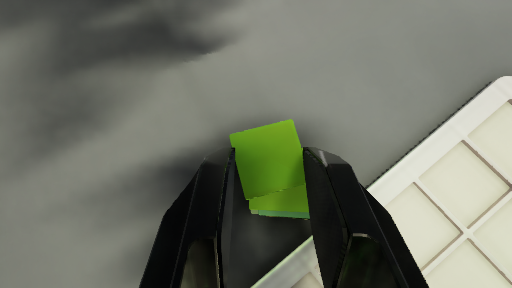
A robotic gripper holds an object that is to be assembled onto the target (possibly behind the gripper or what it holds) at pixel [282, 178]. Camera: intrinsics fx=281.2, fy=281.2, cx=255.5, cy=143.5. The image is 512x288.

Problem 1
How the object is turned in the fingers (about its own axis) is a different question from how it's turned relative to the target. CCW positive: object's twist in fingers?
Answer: +17.0°
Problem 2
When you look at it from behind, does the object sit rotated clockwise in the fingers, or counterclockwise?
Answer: counterclockwise
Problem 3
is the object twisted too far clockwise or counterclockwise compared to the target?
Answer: counterclockwise
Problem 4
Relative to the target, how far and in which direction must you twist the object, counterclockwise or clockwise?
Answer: Twist it 17.7° clockwise.
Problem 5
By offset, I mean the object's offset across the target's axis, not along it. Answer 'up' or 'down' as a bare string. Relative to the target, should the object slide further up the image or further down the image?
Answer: down
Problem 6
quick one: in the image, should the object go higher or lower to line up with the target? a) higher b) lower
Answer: b
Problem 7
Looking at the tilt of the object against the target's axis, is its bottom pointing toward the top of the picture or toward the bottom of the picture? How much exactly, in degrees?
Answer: Can't tell exactly from this view: probably between 26.0° up and 4.0° down. I'd look again from closer, or from another side.
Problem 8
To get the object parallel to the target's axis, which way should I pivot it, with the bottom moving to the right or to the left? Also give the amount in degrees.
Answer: Can't tell exactly from this view: probably between 12.0° left and 18.0° right. I'd look again from closer, or from another side.
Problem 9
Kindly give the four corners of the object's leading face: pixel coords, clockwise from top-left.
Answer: [229, 136], [291, 120], [310, 182], [245, 200]
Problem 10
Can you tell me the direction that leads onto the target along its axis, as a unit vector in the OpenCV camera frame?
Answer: [0.08, 0.24, 0.97]
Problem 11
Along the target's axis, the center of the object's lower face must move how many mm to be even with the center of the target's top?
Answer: Can't tell exactly when looking along the axis: probably 0 to 11 mm. A look from the side would settle it.
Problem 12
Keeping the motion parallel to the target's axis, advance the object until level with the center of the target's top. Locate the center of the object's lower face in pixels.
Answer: [269, 162]
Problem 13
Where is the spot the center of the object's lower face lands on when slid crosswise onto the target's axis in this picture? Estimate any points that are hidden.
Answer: [282, 176]
